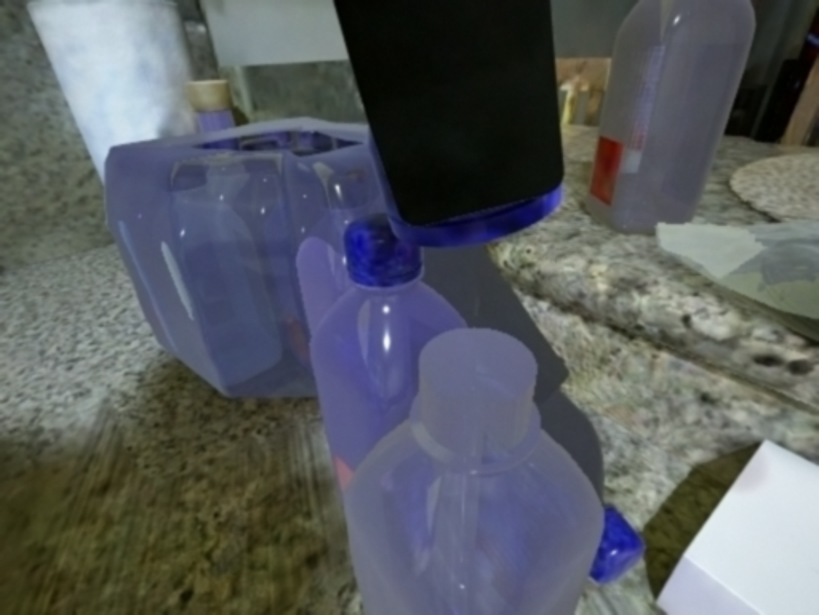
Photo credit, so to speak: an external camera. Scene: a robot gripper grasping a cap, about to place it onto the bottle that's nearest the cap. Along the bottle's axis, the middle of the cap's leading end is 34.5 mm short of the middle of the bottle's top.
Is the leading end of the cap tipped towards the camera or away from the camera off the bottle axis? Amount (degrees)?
Away, 3°
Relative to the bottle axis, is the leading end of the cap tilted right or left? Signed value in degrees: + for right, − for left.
12
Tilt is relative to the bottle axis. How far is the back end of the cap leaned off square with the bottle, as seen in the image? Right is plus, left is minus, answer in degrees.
-12°
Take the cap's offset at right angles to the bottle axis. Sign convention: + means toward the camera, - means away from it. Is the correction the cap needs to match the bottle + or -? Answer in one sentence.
The correction is +.
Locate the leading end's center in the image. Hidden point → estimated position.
(473, 207)
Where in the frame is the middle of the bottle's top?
(476, 360)
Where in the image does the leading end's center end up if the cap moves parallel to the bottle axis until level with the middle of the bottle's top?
(467, 356)
